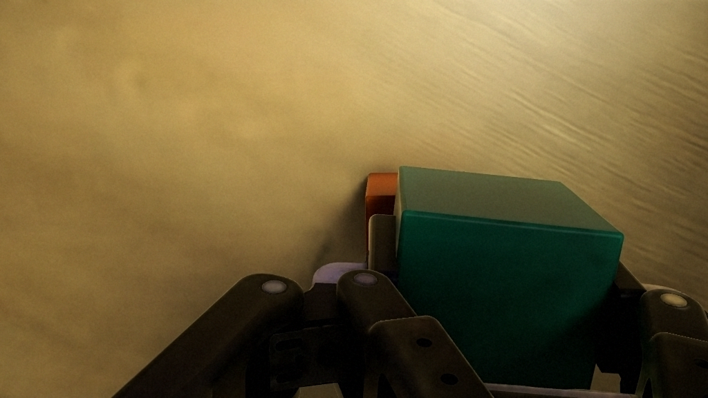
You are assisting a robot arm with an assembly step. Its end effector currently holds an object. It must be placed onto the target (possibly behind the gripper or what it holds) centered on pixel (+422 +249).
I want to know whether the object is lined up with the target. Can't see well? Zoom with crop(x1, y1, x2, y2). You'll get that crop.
crop(310, 78, 630, 398)
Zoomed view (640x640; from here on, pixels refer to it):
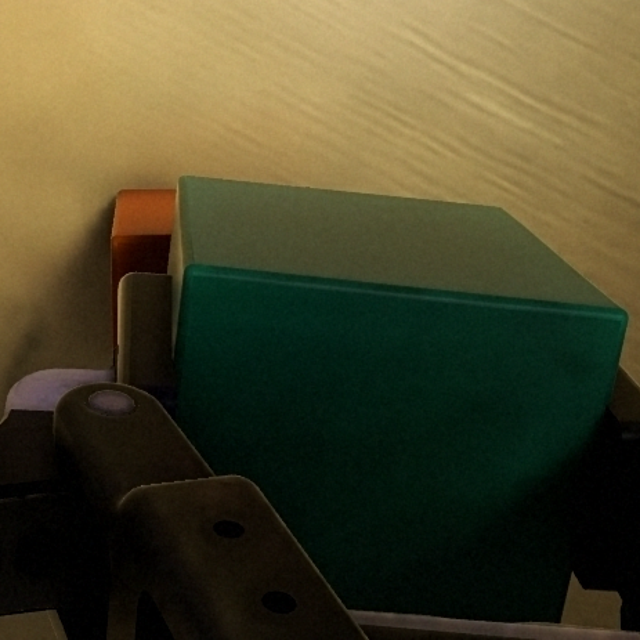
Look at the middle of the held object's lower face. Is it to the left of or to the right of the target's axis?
Right
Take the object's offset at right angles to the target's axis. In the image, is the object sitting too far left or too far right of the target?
Right
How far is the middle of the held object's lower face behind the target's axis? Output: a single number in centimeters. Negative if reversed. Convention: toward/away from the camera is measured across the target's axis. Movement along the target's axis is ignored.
-0.11
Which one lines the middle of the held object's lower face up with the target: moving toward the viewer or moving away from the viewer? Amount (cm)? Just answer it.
0.11 cm away
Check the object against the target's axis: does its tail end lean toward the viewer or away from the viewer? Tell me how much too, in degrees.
1 degree away
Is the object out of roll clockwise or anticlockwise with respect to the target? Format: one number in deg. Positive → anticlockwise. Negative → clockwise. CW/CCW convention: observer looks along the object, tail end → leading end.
-7
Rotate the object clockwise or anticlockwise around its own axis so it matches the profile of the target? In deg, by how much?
7 degrees anticlockwise
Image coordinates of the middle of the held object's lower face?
(317, 344)
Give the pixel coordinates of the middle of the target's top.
(225, 343)
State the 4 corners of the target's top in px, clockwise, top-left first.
(108, 234), (343, 232), (337, 449), (113, 448)
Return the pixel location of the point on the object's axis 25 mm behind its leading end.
(342, 406)
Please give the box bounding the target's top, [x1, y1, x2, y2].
[108, 232, 343, 449]
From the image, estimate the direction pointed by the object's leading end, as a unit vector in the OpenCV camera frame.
[0.05, -0.26, 0.97]
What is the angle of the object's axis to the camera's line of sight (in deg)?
21
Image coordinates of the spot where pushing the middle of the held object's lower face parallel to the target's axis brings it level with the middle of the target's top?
(306, 316)
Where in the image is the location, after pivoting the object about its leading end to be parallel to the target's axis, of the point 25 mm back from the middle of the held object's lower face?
(340, 403)
